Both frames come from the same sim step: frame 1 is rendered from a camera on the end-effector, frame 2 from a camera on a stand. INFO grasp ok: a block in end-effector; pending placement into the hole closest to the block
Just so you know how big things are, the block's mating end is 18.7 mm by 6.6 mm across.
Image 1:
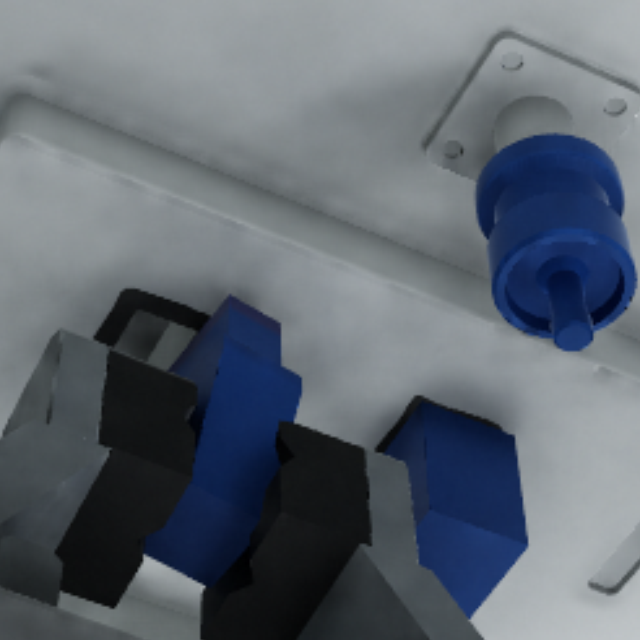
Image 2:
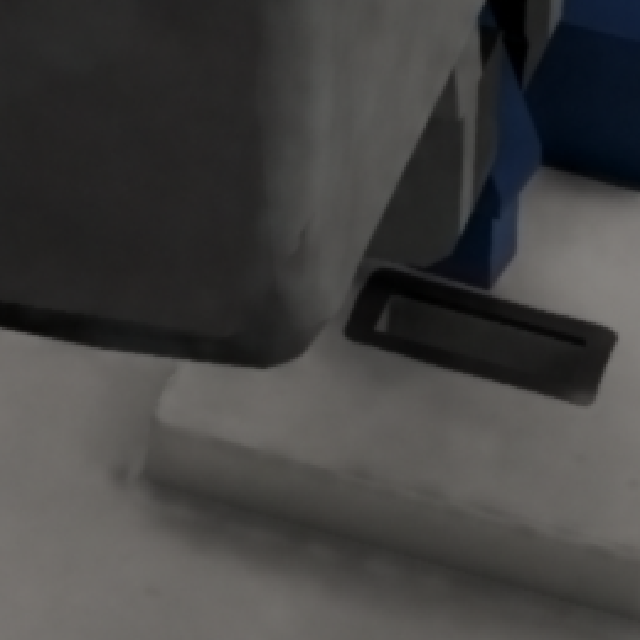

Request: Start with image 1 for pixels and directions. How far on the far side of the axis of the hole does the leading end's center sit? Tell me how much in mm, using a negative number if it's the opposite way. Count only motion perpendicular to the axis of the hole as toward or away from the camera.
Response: -6

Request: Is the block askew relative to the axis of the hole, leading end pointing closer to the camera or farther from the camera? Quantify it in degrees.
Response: Farther, 6°

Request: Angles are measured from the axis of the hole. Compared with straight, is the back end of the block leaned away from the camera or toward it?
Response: Toward the camera

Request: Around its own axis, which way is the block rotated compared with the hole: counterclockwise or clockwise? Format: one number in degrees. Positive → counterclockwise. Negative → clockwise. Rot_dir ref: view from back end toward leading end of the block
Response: -8

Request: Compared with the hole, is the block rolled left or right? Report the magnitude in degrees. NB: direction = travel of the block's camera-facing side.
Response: Right, 8°

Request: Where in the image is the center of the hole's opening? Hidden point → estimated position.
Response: (131, 379)

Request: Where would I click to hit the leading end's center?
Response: (206, 368)

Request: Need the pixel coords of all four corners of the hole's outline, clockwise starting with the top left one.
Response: (136, 307), (200, 331), (127, 447), (66, 425)

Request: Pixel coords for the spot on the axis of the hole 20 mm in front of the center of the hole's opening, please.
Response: (117, 513)

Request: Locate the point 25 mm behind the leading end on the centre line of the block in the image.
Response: (199, 525)

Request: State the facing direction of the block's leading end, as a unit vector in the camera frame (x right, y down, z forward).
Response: [-0.01, -0.48, 0.87]

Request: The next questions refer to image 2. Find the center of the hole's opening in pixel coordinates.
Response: (480, 334)

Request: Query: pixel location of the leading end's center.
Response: (412, 245)

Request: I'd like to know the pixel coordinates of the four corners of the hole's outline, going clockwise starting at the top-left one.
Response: (392, 285), (589, 339), (569, 385), (370, 329)

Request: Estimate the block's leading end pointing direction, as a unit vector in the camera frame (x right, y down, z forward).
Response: [-0.03, 0.79, 0.61]

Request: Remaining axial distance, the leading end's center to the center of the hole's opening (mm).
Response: 4 mm

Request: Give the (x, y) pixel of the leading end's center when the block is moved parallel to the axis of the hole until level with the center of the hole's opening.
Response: (407, 279)

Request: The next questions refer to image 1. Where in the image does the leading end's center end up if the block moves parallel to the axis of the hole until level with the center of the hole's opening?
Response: (208, 342)
